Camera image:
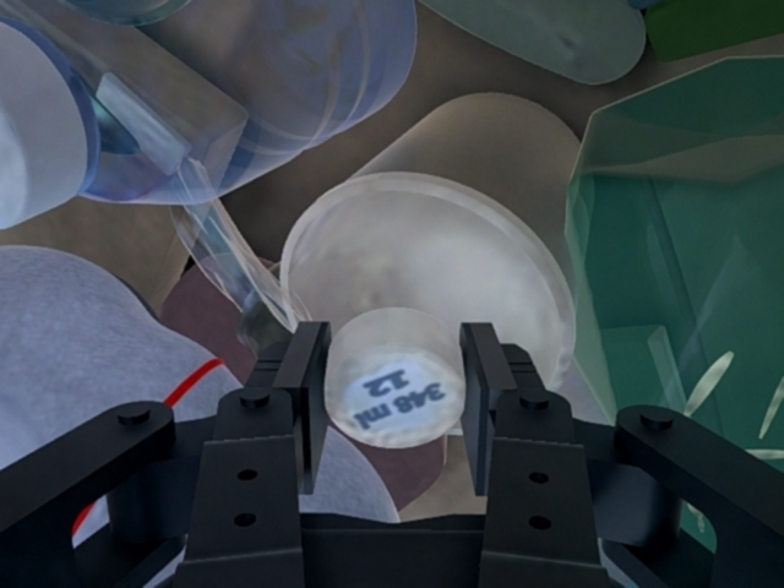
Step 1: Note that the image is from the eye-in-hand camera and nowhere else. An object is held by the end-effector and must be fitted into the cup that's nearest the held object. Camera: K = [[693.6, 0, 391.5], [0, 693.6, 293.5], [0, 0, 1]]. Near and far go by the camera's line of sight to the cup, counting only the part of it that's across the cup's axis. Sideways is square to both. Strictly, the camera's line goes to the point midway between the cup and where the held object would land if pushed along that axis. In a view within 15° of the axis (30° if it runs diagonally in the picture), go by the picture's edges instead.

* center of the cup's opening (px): (416,321)
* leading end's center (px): (394,360)
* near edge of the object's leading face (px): (420,309)
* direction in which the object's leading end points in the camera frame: [0.00, -0.57, 0.82]
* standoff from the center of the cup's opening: 15 mm
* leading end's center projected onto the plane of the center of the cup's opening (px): (416,322)
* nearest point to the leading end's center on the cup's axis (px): (393,359)

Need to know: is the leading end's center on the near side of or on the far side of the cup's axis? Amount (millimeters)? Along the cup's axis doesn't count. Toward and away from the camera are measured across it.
0 mm

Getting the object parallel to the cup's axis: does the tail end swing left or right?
left

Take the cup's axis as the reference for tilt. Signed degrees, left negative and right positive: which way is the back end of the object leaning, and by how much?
+19°

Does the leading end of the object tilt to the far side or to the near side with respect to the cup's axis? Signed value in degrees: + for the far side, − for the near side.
9

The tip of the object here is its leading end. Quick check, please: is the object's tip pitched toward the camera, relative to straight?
No
